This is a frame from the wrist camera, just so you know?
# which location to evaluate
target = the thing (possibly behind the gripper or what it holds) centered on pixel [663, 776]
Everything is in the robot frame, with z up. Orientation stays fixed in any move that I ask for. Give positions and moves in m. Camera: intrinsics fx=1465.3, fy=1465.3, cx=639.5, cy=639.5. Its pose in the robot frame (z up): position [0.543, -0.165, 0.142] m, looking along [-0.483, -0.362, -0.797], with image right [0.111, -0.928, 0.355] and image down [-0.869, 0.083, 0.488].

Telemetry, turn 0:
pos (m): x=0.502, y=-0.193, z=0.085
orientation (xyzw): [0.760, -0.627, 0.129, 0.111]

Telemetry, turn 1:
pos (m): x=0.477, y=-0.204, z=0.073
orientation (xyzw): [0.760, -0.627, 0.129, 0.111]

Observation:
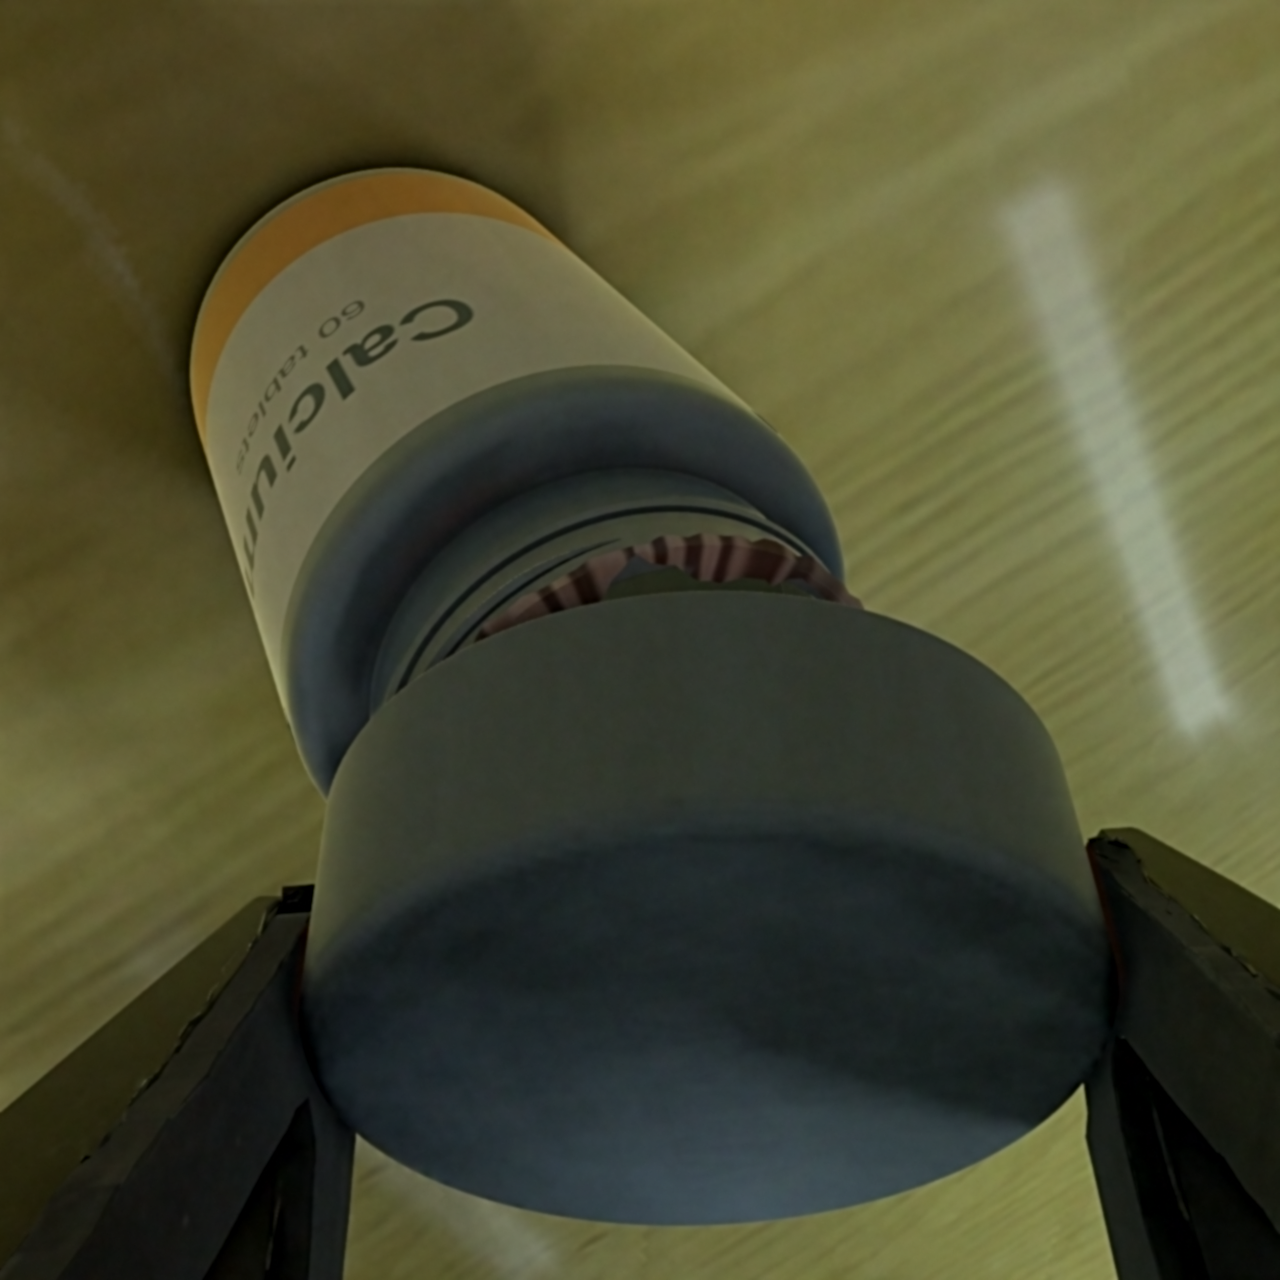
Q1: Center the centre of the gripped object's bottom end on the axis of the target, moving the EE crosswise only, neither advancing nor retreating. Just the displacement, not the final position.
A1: x=-0.002, y=-0.002, z=0.000
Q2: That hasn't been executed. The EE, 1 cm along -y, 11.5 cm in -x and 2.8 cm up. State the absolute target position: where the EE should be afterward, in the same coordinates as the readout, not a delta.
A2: x=0.362, y=-0.214, z=0.101
